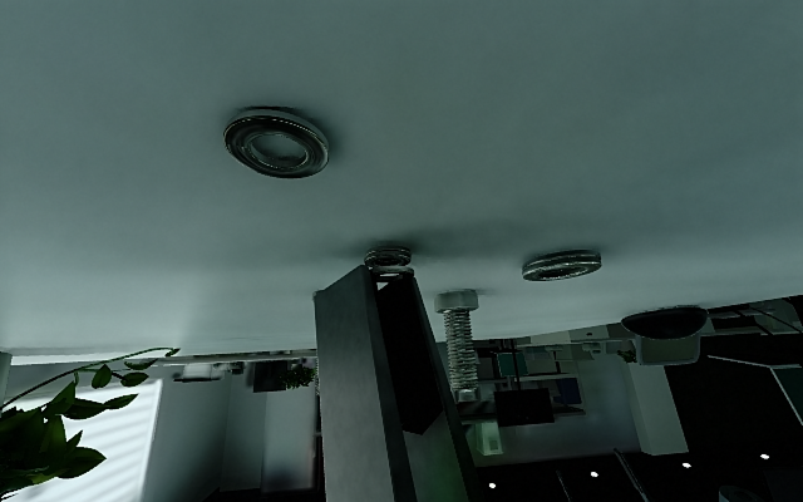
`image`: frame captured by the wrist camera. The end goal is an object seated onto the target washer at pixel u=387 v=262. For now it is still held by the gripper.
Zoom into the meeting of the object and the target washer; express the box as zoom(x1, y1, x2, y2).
zoom(320, 210, 450, 340)
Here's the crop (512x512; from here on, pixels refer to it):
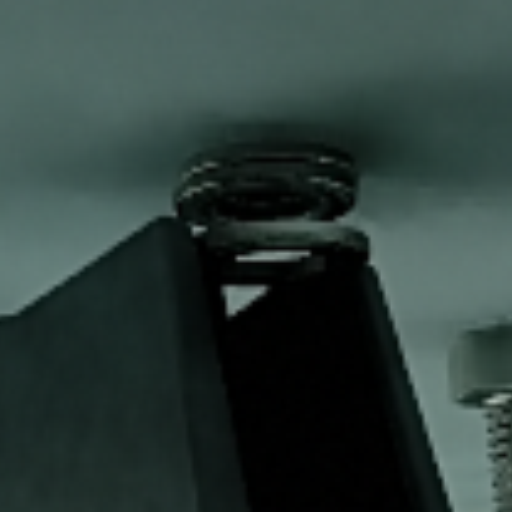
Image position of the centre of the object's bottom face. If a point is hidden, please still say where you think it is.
(272, 246)
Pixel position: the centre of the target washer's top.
(266, 209)
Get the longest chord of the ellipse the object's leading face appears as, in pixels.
196 px
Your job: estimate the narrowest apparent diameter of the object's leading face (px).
51 px
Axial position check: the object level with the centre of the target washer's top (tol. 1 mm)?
No
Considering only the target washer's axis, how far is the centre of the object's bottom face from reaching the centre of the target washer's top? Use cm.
0.58 cm
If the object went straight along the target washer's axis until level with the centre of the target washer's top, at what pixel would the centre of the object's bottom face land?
(270, 191)
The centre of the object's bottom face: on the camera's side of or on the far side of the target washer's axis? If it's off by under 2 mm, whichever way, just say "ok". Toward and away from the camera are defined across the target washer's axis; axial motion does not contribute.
Camera's side
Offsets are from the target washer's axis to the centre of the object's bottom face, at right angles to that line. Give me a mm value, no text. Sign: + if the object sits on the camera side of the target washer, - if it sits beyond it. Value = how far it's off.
6.3
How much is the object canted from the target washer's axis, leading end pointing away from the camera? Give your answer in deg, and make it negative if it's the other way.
0
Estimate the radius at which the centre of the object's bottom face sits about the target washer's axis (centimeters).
0.63 cm
